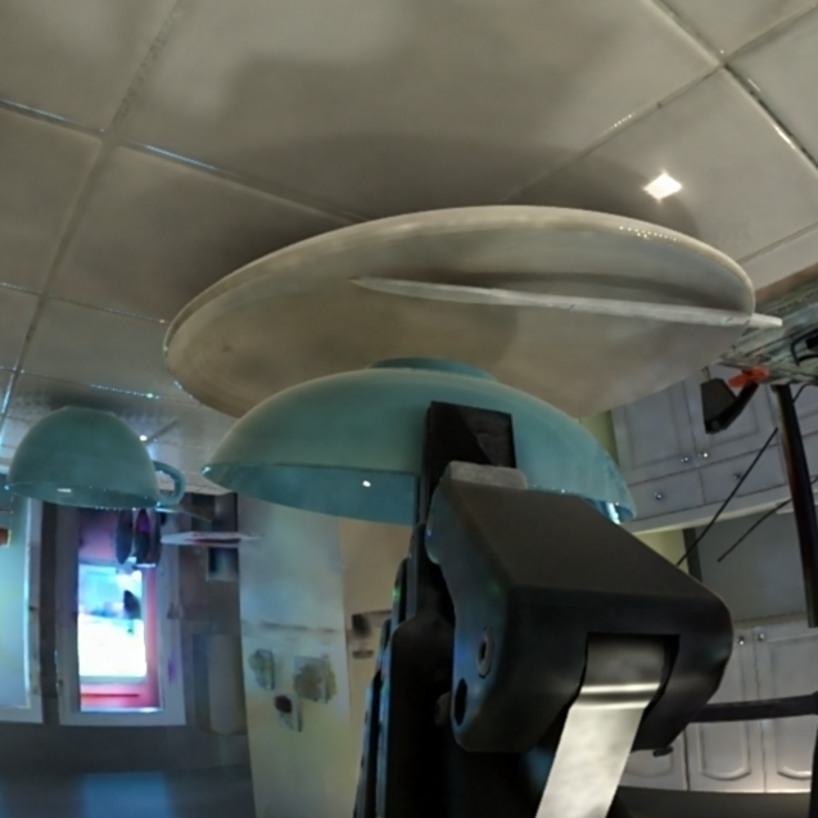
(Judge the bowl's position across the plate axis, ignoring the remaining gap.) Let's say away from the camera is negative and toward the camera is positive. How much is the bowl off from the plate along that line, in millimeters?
+10.2 mm

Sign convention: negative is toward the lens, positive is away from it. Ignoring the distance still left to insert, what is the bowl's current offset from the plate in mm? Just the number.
-10.2

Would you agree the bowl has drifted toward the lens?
Yes

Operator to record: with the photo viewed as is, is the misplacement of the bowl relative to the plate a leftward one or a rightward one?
Leftward

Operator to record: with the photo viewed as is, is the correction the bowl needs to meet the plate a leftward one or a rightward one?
Rightward

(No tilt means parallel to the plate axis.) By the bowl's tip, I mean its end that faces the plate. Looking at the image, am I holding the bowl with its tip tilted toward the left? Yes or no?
No

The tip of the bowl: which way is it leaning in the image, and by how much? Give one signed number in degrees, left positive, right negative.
-9°
